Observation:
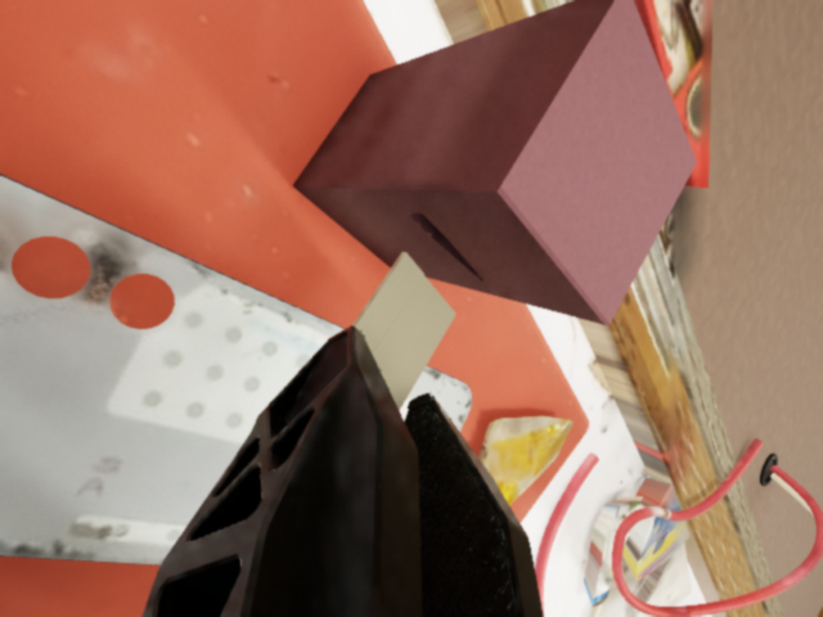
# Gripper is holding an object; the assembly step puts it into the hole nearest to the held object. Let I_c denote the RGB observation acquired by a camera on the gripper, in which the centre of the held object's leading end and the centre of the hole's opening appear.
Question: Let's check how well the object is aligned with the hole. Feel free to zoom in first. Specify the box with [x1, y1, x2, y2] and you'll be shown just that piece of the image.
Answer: [350, 160, 600, 410]
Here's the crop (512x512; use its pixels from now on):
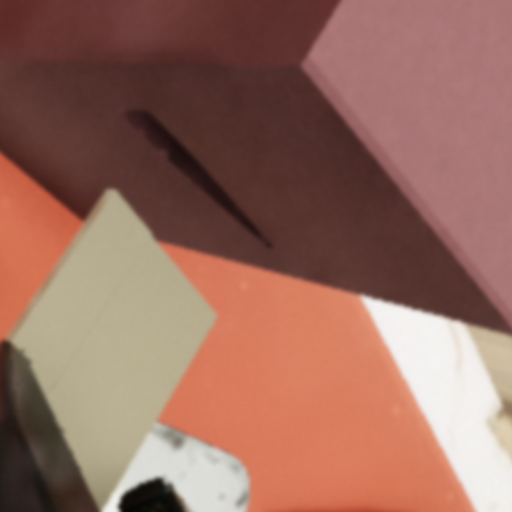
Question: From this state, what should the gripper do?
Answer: Tilt the object's back end 13 deg to the far side, pivoting on its leading end. Shift the object 2 mm to the near side. Then push it straight in.
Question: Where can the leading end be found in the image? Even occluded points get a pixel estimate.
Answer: [167, 255]
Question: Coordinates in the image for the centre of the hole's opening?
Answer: [205, 183]
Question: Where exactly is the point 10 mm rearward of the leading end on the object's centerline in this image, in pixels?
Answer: [116, 336]
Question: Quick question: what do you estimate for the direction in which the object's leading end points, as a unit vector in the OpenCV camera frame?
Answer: [0.50, -0.79, 0.36]
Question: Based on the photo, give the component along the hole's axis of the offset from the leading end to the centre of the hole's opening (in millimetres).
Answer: 8
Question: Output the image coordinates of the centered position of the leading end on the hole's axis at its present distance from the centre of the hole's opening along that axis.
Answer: [165, 249]
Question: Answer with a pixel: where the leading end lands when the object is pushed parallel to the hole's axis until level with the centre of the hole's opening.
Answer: [207, 190]
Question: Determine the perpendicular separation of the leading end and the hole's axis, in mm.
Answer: 2
